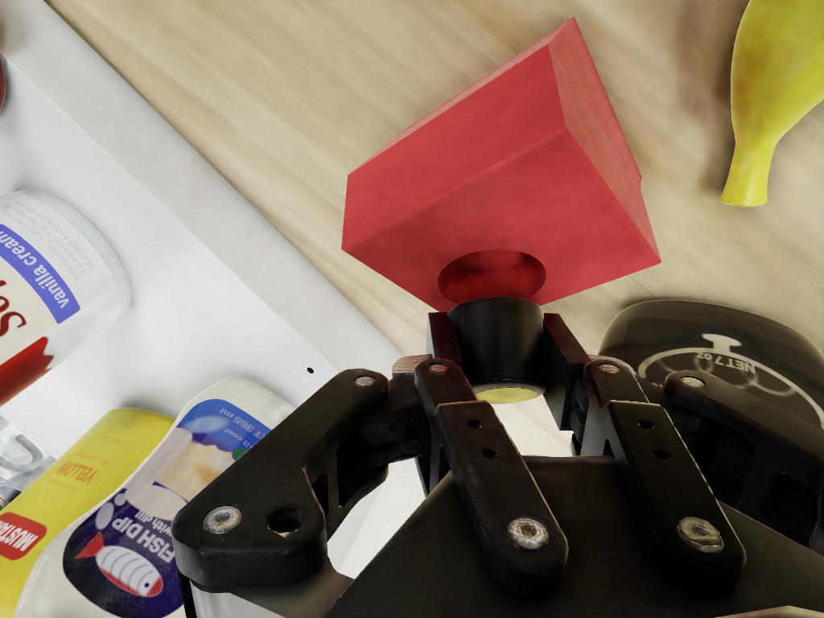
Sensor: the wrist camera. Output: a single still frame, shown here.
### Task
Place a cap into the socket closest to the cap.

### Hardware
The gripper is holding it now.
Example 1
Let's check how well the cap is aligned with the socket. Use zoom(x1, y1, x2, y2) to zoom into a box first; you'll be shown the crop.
zoom(400, 220, 640, 460)
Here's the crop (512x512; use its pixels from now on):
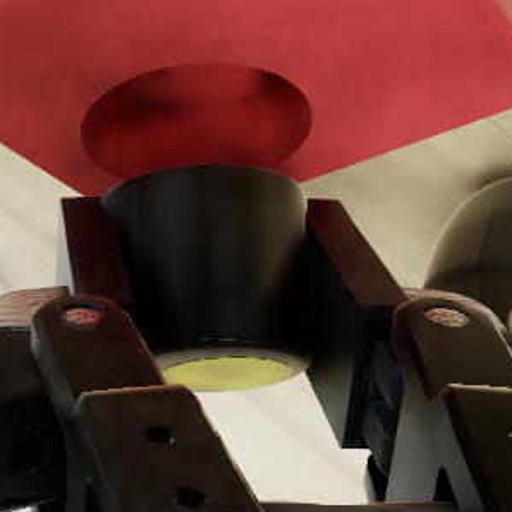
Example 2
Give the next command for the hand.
Swing the cap's tail end 6° closer to the camera, pivoting on its leading end. Shift the cap 8.8 mm closer to the camera. Then push it straight in.
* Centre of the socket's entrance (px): [195, 131]
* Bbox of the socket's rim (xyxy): [80, 62, 312, 188]
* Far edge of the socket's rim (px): [199, 188]
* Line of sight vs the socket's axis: 57°
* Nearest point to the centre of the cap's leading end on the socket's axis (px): [199, 177]
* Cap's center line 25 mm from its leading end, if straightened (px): [213, 357]
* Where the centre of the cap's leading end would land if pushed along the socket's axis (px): [196, 161]
